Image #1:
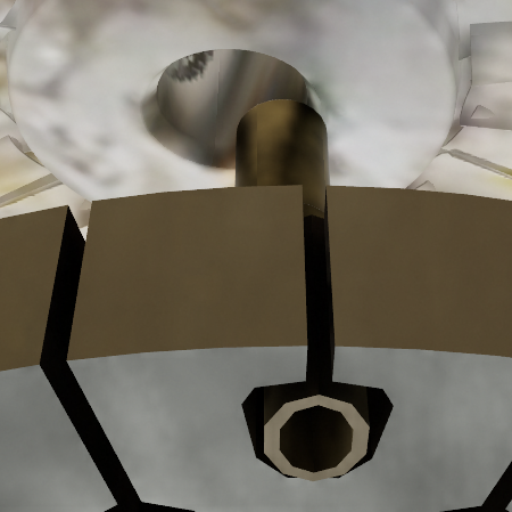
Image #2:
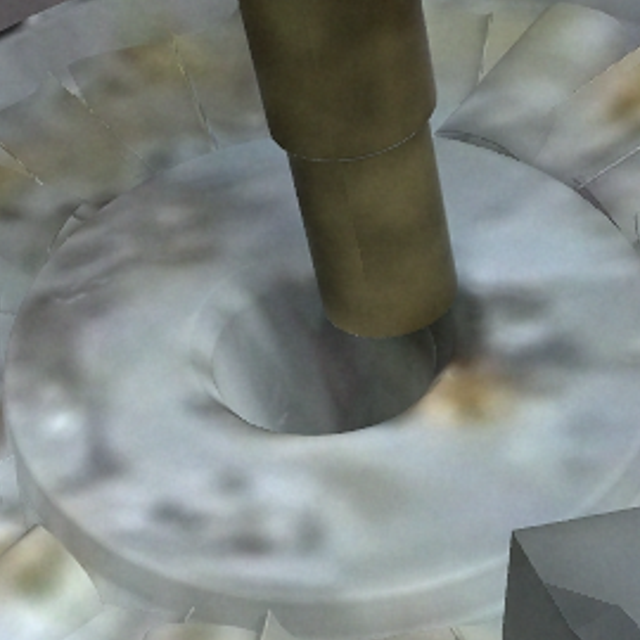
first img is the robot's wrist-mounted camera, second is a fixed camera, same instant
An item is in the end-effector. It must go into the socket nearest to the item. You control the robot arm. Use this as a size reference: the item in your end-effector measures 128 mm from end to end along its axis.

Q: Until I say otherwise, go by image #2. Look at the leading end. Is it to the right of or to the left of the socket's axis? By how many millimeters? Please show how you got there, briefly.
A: Leading end at (390, 296), socket at (319, 335)
Gap along the axis ≈ 1.4 mm
Pushed straight in, it lands at (390, 306)
Its miss has a component of 73.2 px right
Scale that way ≈ 10.36 px/mm
Offset = 73.2 / 10.36 = 7.1 mm
=> Right, 7.1 mm

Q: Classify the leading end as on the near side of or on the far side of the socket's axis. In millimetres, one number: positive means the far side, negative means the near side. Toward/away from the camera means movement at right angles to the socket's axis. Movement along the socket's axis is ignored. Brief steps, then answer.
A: Image #2: leading end at (390, 296), socket at (319, 335)
Image #1: leading end at (281, 133), socket at (231, 113)
Let g be the gap along the axis, d the offset away from image #2's camera, and s the offset to the right in image #2
s ≈ 7.1 mm
In image #2 it looks 3.2 mm out along the axis: 0.7 g + 0.72 d - 0.02 s = 3.2
In image #1 it looks 2.6 mm out along the axis: 0.75 g - 0.49 d + 0.44 s = 2.6
Solving: g = 1.4 mm, d = 3.3 mm
=> 3.3

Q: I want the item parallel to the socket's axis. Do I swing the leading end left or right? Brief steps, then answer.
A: Leading end at (390, 296)
30 mm back along its center line: (336, 37)
If it were straight, that would be at (375, 54)
The difference has a component of 36.7 px left
At about 11.67 px/mm, that's 36.7 / 11.67 = 3.1 mm
Its rear end leans asin(3.1 / 30) = 6° that way, so its leading end points right
=> Left

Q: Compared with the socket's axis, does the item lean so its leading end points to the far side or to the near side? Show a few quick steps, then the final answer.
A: Leading end at (390, 296)
30 mm back along its center line: (336, 37)
If it were straight, that would be at (375, 54)
The difference has a component of 25.3 px to the far side
At about 6.9 px/mm, that's 25.3 / 6.9 = 3.7 mm
Its rear end leans asin(3.7 / 30) = 7° that way, so its leading end points to the near side
=> Near side
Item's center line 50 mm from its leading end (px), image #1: (286, 420)
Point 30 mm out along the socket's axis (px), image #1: (223, 289)
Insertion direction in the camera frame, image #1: [0.03, -0.79, 0.61]
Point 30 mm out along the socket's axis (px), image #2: (295, 99)
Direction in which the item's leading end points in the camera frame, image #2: [0.31, 0.76, 0.57]
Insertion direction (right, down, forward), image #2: [0.23, 0.69, 0.69]
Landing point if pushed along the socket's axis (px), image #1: (281, 126)
